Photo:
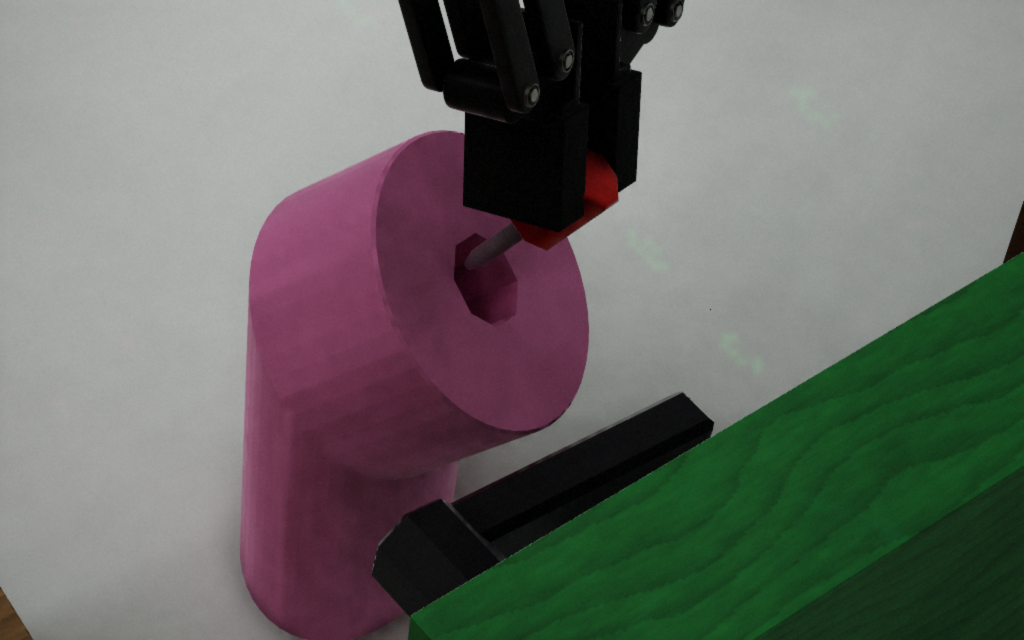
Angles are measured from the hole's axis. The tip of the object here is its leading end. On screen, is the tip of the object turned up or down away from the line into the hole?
down
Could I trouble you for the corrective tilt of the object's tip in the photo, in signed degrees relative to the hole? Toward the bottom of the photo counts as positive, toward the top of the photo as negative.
-10°
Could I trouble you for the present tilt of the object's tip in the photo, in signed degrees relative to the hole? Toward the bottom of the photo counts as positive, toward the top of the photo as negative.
+10°
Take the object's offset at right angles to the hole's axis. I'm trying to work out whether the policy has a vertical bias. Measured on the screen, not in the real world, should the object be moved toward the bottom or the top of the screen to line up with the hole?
Bottom
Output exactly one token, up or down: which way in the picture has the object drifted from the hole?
up
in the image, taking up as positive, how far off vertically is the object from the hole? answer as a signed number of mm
+3.4 mm
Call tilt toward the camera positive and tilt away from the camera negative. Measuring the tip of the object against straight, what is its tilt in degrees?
-2°
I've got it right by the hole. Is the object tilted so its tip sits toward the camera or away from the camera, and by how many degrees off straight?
Tip away from the camera, 2°
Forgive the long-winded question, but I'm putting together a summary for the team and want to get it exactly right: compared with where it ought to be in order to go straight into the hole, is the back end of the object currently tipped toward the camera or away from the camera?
Toward
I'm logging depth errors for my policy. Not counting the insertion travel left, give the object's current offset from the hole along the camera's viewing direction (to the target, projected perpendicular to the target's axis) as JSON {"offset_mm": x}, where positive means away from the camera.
{"offset_mm": -7.9}
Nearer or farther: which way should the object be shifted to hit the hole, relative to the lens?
Farther
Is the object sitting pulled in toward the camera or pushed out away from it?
Pulled in toward the camera, 7.9 mm.
